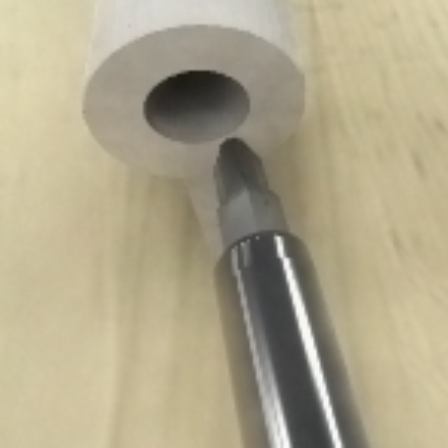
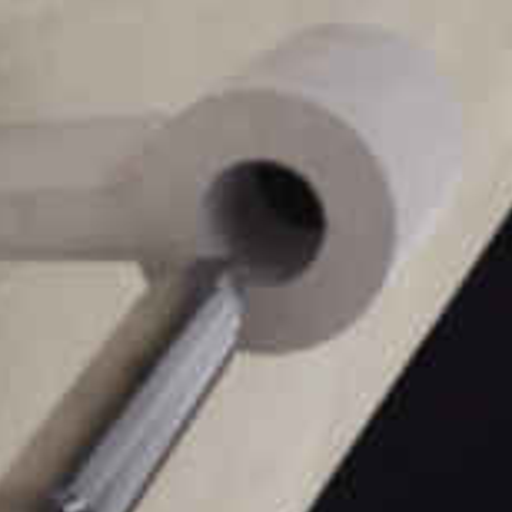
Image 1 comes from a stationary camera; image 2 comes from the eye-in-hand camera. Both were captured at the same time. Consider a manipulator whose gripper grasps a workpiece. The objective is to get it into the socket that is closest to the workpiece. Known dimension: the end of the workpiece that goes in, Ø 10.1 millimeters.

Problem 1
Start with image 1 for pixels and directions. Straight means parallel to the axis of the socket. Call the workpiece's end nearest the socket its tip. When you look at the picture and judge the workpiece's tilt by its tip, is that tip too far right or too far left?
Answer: The tip is too far left.
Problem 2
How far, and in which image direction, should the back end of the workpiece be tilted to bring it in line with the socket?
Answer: 7° to the left
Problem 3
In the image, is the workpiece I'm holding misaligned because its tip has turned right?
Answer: No
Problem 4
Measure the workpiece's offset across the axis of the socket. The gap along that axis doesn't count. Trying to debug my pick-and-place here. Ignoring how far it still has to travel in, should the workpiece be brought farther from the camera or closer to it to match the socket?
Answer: Closer
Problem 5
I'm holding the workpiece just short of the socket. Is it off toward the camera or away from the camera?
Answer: It's off away from the camera.
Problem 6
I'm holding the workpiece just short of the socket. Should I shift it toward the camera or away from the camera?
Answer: I should shift it toward the camera.
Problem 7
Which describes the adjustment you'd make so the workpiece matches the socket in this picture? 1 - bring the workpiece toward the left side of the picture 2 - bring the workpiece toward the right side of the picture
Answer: 1
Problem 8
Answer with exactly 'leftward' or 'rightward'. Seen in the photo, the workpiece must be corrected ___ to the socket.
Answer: leftward
